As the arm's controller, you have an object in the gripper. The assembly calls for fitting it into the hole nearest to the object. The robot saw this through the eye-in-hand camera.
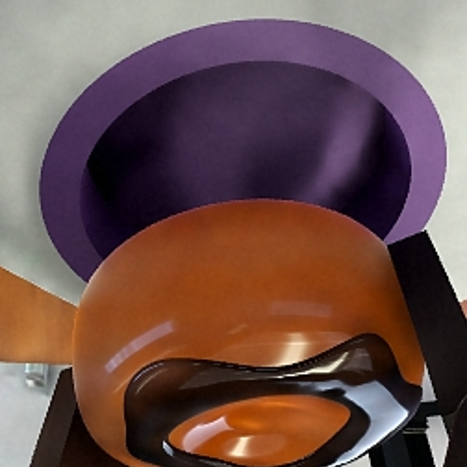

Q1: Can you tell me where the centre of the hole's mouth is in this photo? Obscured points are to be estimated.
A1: (249, 206)

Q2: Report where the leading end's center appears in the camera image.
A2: (241, 308)

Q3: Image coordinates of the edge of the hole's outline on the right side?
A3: (410, 181)

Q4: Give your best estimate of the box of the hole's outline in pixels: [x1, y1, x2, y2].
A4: [80, 60, 411, 306]

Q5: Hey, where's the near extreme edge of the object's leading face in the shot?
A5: (219, 196)

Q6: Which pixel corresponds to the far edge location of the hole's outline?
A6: (263, 303)

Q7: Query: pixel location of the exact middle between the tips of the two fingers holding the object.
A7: (251, 328)

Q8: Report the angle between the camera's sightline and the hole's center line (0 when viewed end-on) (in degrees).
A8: 45 deg

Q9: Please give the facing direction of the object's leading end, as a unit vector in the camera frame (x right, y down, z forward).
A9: [-0.08, -0.76, 0.65]

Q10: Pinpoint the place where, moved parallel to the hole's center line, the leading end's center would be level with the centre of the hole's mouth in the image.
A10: (233, 253)

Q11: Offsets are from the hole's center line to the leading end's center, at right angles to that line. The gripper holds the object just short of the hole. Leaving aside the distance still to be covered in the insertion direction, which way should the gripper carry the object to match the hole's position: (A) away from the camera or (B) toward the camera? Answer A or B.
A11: B

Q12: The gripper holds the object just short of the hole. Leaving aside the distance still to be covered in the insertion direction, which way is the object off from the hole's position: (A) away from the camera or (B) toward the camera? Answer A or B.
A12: A
